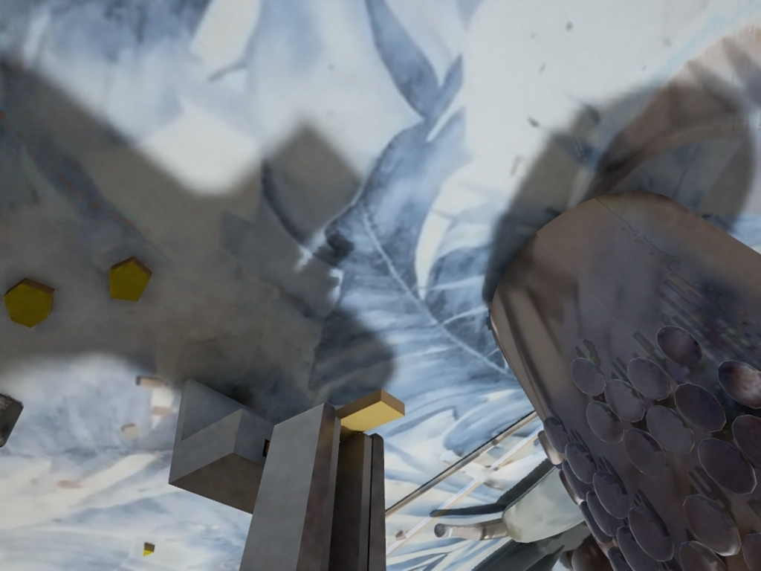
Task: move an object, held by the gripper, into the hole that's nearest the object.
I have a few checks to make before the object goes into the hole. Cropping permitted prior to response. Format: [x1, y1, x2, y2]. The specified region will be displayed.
[240, 400, 340, 500]
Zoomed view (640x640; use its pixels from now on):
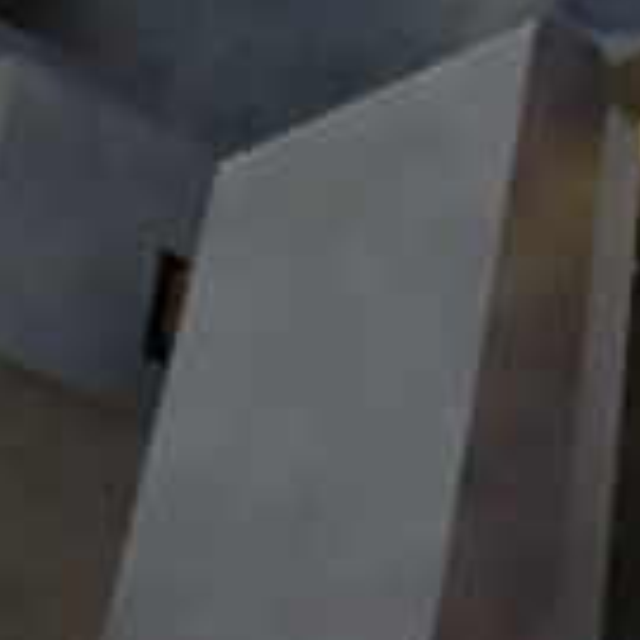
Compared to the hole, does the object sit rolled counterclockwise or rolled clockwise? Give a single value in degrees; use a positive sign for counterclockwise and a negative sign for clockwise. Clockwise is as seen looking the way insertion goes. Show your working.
Across its leading end, its midline runs from (220, 377) to (233, 305)
Matched to the hole, that would run from (220, 377) to (233, 305)
So it's rolled about 0°
Answer: 0
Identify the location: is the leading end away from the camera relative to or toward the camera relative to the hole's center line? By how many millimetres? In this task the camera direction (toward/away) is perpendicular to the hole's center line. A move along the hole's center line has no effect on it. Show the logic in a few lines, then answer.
Leading end at (227, 341), hole at (236, 340)
Gap along the axis ≈ 2.7 mm
Pushed straight in, it lands at (190, 357)
Its miss has a component of 49.8 px toward the camera
Scale that way ≈ 15.94 px/mm
Offset = 49.8 / 15.94 = 3.1 mm
Answer: 3.1 mm toward
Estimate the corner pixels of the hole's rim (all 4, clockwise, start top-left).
(161, 247), (325, 325), (311, 432), (141, 356)
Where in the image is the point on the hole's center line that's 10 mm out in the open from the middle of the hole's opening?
(376, 276)
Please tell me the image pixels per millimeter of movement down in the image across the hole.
21.2
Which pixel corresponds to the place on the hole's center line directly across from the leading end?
(273, 323)
